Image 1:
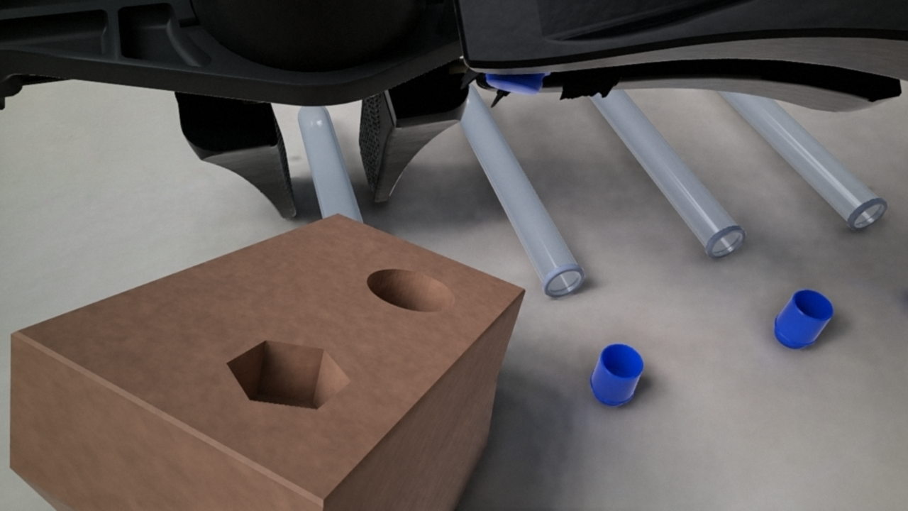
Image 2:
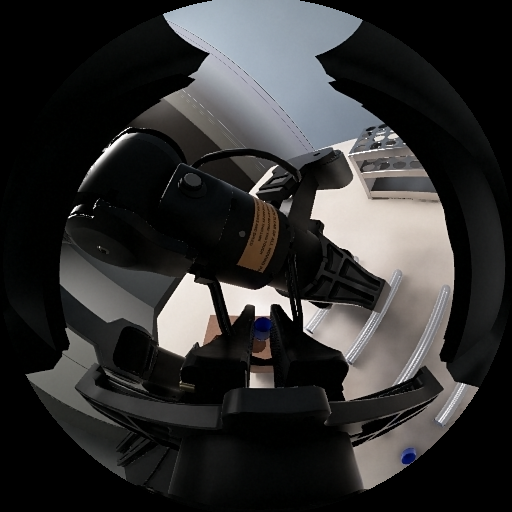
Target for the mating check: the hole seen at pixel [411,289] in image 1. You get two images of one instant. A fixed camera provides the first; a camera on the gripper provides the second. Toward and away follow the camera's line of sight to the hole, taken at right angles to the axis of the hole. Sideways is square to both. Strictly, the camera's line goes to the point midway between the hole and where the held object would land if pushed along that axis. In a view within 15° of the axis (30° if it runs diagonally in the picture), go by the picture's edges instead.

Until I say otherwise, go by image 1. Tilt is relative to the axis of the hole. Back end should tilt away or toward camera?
toward
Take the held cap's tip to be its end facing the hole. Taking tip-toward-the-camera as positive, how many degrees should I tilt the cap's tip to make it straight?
-14.3 degrees
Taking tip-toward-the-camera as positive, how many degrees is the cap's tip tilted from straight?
14.3 degrees
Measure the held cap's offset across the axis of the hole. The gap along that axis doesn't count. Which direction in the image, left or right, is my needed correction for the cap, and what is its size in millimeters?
Left, 9 mm
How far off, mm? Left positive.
-9 mm
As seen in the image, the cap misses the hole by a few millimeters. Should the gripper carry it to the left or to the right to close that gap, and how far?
To the left, 9 mm
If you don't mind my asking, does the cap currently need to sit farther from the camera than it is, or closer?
closer
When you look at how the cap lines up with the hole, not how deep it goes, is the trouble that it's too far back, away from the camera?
Yes
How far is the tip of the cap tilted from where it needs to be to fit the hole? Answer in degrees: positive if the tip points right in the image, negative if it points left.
+2.9°
